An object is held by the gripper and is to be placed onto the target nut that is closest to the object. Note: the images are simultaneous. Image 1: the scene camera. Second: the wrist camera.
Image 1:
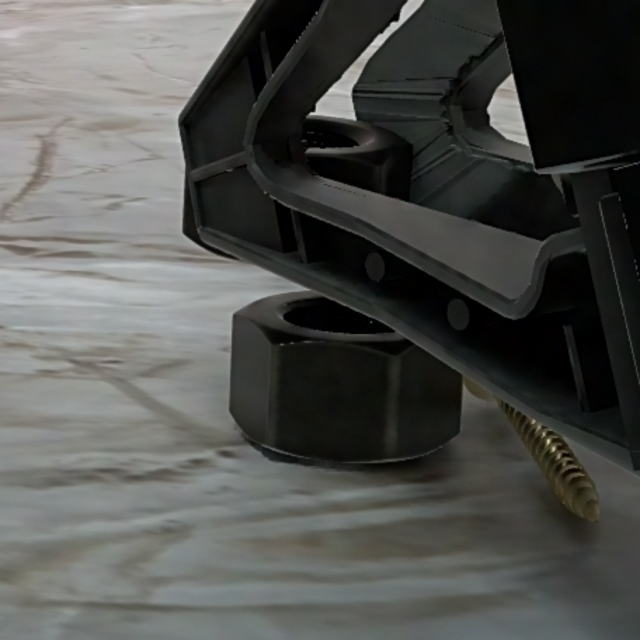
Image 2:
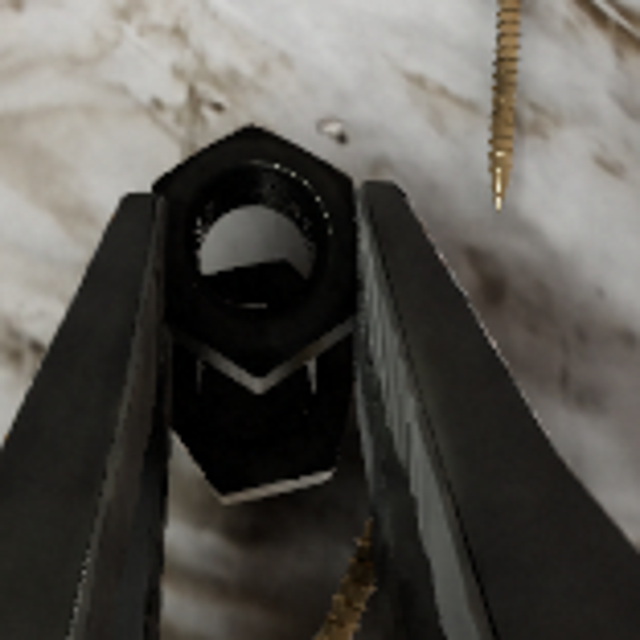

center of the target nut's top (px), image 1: (348, 314)
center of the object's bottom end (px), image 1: (295, 245)
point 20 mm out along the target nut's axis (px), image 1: (356, 116)
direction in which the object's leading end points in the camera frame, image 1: [-0.05, 0.99, 0.11]
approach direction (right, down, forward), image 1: [-0.03, 1.00, 0.08]
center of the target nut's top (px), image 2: (255, 369)
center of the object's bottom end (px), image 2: (255, 267)
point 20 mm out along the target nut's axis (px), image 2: (255, 327)
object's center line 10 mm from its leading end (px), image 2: (254, 243)
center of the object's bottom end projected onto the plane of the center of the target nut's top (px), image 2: (255, 279)
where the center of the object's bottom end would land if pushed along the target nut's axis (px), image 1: (293, 294)

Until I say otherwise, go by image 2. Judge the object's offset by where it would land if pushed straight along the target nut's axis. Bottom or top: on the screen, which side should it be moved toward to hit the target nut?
bottom

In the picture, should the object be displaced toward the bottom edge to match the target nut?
Yes

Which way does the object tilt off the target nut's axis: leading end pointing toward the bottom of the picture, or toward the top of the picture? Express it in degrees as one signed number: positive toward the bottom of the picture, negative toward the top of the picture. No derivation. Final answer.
-2

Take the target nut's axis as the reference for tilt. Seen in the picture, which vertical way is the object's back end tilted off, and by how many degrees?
Down, 2°

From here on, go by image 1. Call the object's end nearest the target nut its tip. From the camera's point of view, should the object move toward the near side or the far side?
Toward the near side.

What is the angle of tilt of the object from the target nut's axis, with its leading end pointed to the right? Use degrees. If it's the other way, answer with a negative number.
-1
